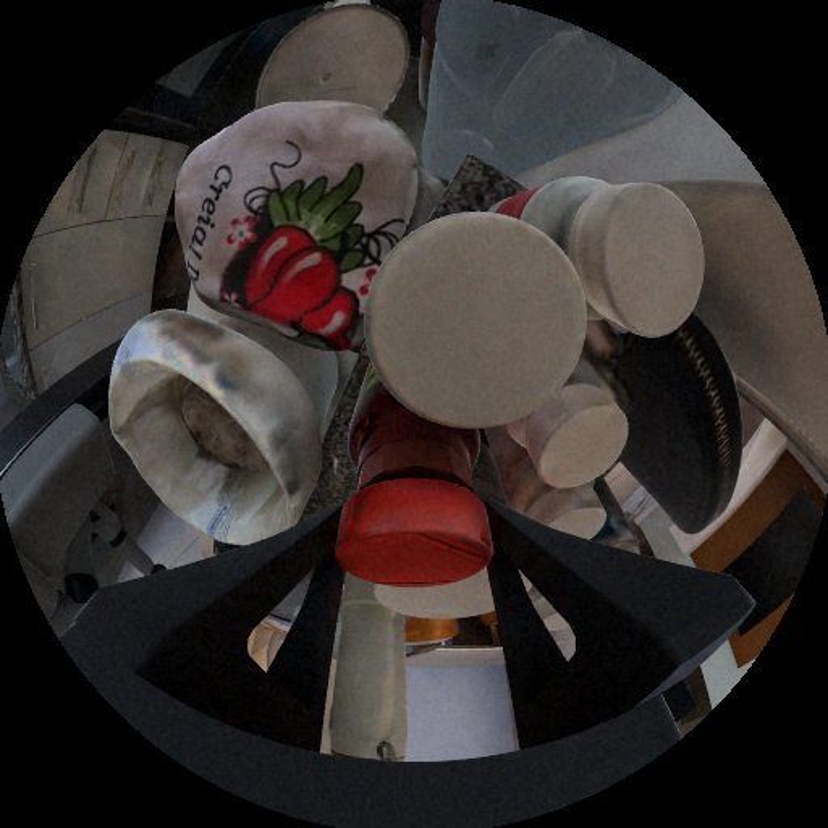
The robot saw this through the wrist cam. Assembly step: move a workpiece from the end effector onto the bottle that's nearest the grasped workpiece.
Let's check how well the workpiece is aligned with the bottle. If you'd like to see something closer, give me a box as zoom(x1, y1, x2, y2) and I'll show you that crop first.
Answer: zoom(280, 410, 530, 660)
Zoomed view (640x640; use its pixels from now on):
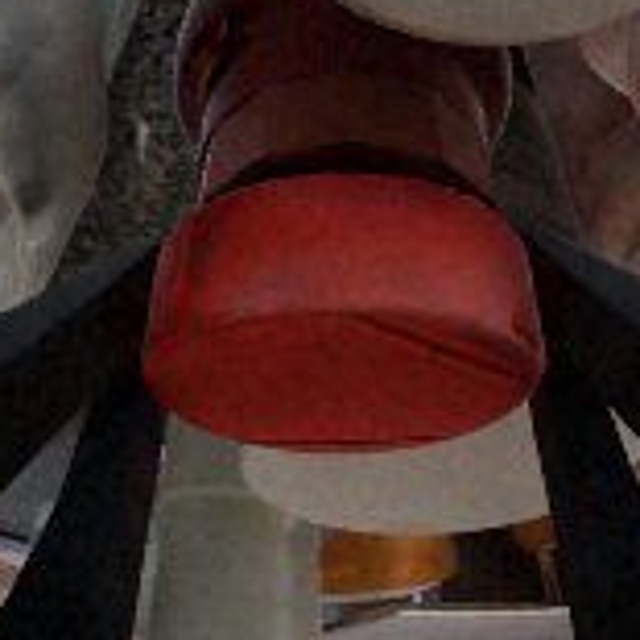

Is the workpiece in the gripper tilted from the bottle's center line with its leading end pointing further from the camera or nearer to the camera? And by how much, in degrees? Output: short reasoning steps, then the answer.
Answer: If it were straight, the workpiece would be seen about 54° from end-on
It's seen about 60° from end-on
Its tail end leans 60 - 54 = 6° further from the camera, so its leading end points nearer to the camera
Answer: 6 degrees nearer

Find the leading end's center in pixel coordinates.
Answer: [343, 283]

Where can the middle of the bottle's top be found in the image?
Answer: [347, 254]

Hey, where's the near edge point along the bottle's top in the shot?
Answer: [345, 143]

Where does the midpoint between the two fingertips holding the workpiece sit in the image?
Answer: [342, 281]

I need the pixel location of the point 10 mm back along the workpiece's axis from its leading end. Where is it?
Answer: [343, 353]

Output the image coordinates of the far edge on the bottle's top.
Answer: [348, 335]

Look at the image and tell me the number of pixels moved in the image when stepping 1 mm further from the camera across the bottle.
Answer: 4.6

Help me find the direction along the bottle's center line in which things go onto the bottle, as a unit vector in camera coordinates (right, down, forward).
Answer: [-0.01, -0.55, 0.84]

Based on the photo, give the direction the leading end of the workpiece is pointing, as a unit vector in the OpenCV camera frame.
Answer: [-0.01, -0.63, 0.78]

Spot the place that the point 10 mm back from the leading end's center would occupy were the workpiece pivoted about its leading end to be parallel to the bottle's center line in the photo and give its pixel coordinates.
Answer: [343, 350]

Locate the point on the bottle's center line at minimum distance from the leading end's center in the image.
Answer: [347, 282]

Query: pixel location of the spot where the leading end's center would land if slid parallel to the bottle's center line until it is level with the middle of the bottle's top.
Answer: [342, 255]

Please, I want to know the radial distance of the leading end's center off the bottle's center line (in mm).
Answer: 0.6
